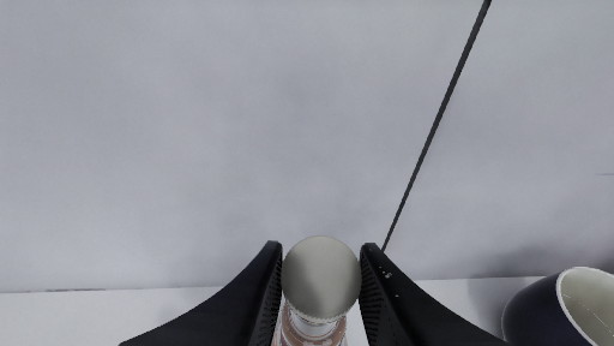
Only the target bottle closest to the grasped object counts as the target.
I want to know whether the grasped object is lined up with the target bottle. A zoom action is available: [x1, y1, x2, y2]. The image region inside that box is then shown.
[230, 186, 390, 346]
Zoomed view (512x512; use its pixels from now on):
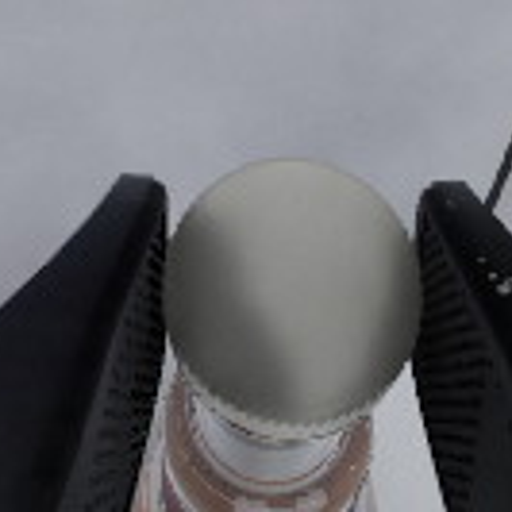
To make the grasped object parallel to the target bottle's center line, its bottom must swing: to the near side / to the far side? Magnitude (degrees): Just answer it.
near side, 12 degrees
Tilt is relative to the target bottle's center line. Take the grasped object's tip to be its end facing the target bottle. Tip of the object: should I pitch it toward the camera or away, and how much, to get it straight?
Toward, 12°
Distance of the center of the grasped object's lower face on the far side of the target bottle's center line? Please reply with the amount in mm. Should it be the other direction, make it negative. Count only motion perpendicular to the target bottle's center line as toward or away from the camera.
-3.8
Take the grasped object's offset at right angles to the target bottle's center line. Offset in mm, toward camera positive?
3.8 mm
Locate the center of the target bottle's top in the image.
(275, 363)
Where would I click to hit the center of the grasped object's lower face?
(287, 309)
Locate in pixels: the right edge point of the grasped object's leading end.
(407, 332)
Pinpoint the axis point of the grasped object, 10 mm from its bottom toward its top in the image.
(290, 290)
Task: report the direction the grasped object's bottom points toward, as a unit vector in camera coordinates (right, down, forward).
[0.00, 0.55, 0.84]
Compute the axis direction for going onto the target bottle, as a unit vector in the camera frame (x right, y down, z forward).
[-0.04, 0.71, 0.70]
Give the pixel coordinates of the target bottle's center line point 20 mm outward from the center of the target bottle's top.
(284, 306)
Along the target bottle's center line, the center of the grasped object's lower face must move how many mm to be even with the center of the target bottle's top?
27.6 mm
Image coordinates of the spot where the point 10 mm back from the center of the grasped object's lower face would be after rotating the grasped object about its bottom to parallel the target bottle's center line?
(293, 273)
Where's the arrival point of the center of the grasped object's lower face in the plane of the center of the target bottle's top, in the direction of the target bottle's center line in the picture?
(275, 388)
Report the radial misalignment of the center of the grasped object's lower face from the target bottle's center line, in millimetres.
3.8 mm
